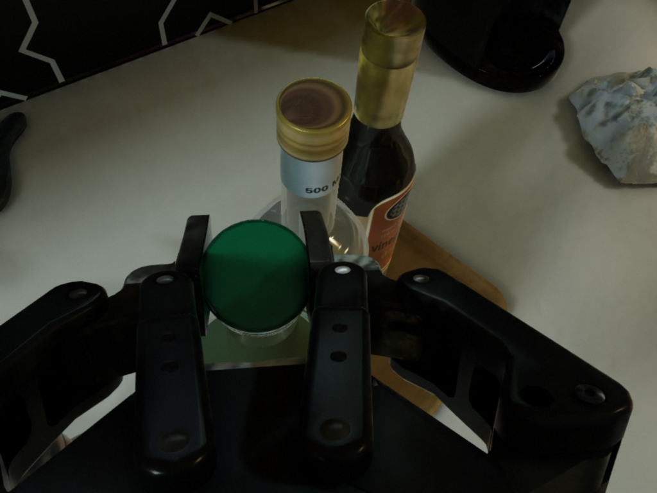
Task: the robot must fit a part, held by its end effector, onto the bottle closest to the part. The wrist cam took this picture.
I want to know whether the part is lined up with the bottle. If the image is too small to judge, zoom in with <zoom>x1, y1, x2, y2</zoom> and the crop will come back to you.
<zoom>140, 180, 340, 380</zoom>
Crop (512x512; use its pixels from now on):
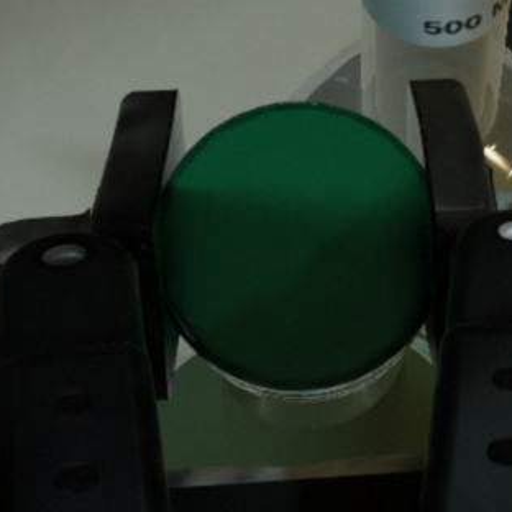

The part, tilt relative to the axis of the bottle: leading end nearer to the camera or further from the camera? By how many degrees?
20° further
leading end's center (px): (303, 272)
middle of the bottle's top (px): (310, 337)
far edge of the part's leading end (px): (292, 146)
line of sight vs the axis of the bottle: 25°
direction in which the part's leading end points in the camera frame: [-0.10, 0.20, 0.97]
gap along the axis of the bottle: 0.0186 m
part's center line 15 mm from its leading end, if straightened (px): (298, 210)
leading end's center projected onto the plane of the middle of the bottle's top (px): (309, 338)
